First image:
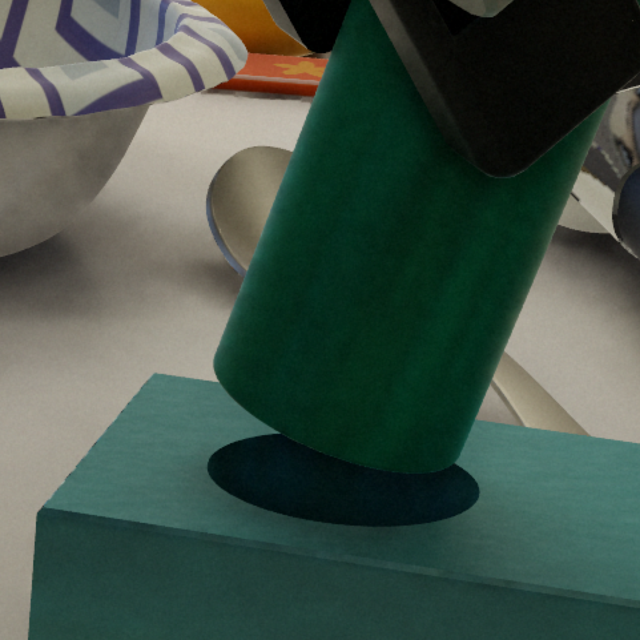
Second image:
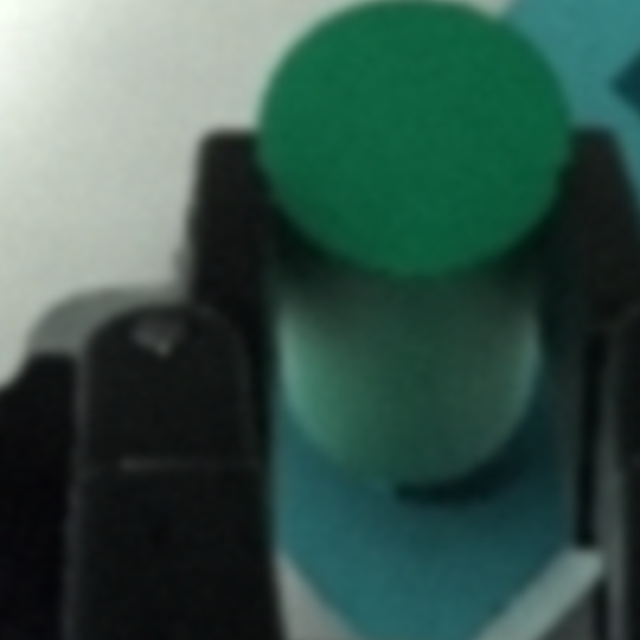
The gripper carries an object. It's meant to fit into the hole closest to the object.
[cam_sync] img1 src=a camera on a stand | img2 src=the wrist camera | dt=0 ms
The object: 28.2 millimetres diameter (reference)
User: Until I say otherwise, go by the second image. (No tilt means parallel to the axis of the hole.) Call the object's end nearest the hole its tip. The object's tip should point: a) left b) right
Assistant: b
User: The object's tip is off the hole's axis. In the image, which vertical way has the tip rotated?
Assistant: Down
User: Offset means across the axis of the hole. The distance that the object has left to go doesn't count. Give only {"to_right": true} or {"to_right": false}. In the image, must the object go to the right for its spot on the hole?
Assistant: {"to_right": true}
